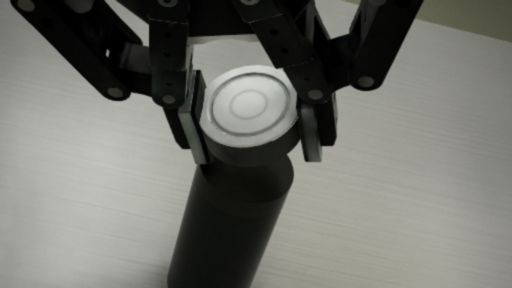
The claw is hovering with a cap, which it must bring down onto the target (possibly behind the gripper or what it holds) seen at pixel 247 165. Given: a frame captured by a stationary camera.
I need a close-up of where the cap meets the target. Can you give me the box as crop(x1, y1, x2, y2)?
crop(130, 60, 340, 270)
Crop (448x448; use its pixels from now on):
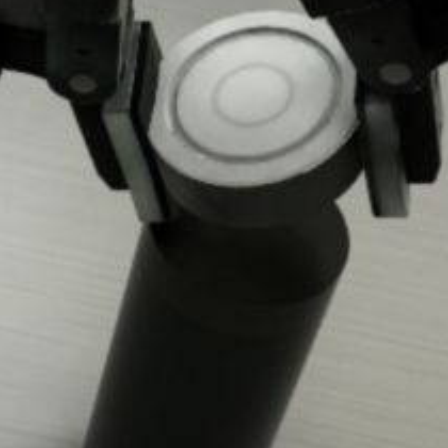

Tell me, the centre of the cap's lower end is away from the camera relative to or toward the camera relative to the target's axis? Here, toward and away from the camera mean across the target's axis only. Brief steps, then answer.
Leading end at (265, 139), target at (249, 225)
Gap along the axis ≈ 24.1 mm
Pushed straight on, it lands at (236, 225)
Its miss has a component of 5.0 px toward the camera
Scale that way ≈ 3.7 px/mm
Offset = 5.0 / 3.7 = 1.4 mm
Answer: Toward

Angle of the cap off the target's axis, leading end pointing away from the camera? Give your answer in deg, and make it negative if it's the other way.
11

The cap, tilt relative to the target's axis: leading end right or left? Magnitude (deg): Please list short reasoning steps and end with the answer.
Leading end at (265, 139)
10 mm back along its center line: (255, 104)
If it were straight, that would be at (277, 100)
The difference has a component of 19.6 px left
At about 5.56 px/mm, that's 19.6 / 5.56 = 3.5 mm
Its top leans asin(3.5 / 10) = 20° that way, so its leading end points right
Answer: Right, 20°

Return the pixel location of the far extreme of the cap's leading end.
(285, 57)

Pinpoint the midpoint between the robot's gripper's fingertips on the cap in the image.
(279, 188)

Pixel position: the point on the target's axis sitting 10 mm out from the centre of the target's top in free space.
(261, 190)

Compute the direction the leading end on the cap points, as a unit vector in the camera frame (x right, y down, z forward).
[0.16, 0.61, 0.77]

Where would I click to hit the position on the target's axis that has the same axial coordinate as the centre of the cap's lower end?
(278, 138)
